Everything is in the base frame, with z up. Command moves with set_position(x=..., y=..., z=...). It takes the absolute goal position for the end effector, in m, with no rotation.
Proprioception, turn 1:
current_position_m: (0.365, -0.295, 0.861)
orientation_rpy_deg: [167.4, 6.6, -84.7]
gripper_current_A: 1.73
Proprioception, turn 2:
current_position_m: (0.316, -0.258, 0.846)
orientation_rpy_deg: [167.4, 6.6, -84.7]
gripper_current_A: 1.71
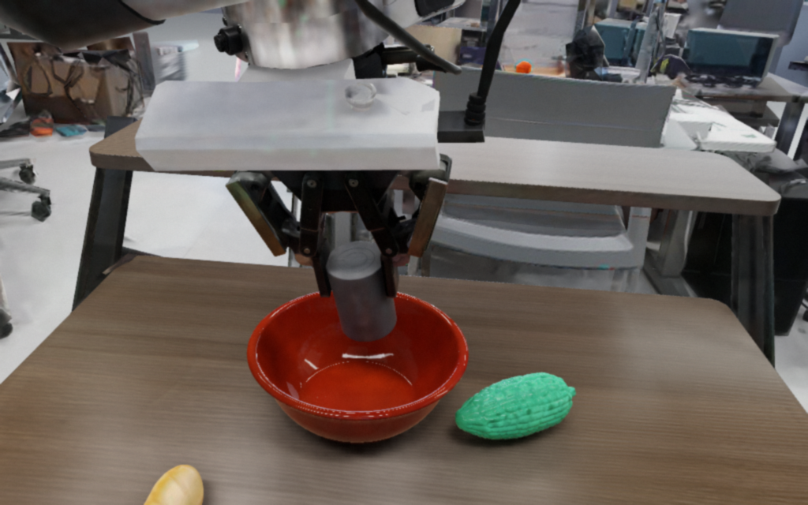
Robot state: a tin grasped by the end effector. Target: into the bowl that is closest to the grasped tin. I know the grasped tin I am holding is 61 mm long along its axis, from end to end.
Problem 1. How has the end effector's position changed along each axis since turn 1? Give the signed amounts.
(-0.049, 0.037, -0.015)
